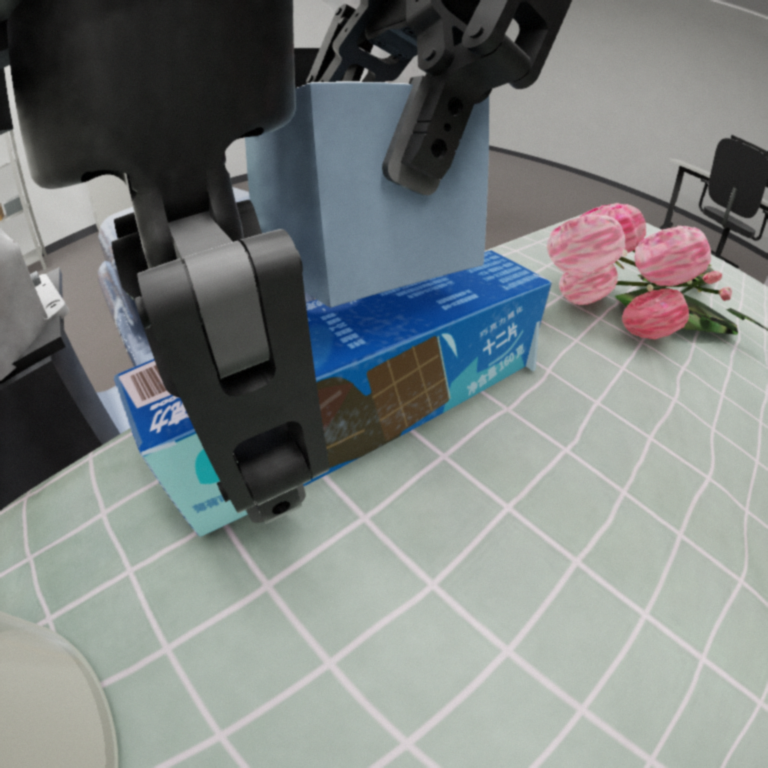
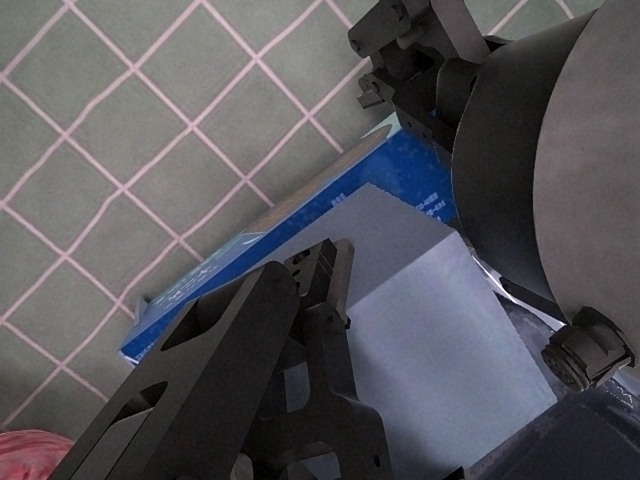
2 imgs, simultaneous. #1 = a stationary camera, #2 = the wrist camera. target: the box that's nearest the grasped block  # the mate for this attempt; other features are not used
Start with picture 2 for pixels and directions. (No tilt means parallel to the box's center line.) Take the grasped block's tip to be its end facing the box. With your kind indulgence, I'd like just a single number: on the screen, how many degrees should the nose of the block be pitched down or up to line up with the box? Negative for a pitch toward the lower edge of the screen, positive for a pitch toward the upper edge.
-6°
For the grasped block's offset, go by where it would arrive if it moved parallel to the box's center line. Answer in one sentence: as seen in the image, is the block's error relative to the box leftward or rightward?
Its error is rightward.
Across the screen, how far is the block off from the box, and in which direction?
2 mm to the right
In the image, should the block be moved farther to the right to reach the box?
No
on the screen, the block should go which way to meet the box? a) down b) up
b
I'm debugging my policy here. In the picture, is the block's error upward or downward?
Downward
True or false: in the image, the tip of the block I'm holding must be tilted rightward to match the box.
True
